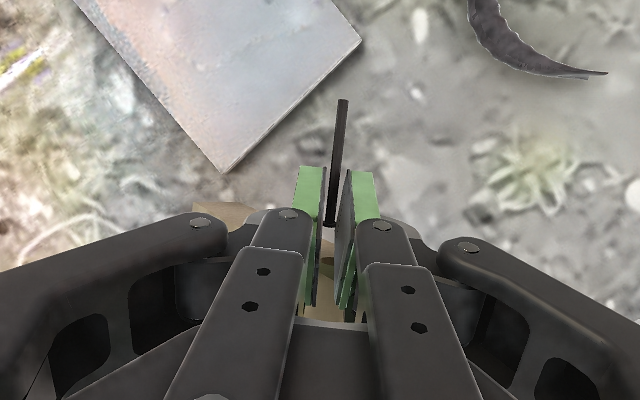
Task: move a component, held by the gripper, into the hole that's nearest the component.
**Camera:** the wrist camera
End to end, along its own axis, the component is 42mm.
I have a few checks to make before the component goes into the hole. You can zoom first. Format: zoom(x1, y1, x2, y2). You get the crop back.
zoom(230, 110, 420, 300)
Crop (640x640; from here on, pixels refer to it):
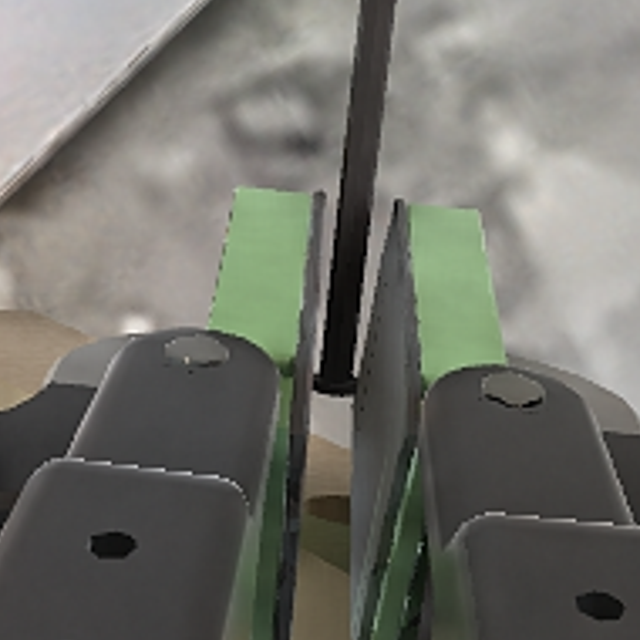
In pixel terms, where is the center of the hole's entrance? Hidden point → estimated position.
(351, 510)
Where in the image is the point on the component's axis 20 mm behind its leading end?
(356, 193)
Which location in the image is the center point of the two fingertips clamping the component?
(343, 308)
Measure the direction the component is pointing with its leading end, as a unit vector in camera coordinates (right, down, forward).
[-0.10, 0.97, 0.21]
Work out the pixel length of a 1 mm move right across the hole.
9.8
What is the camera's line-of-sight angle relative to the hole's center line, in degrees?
74
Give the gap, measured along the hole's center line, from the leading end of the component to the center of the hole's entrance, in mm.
12.3
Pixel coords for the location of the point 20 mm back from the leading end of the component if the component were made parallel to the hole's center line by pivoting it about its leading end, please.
(356, 192)
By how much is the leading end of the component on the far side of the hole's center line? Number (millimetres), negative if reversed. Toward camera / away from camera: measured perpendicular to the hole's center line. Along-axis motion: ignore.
-0.3
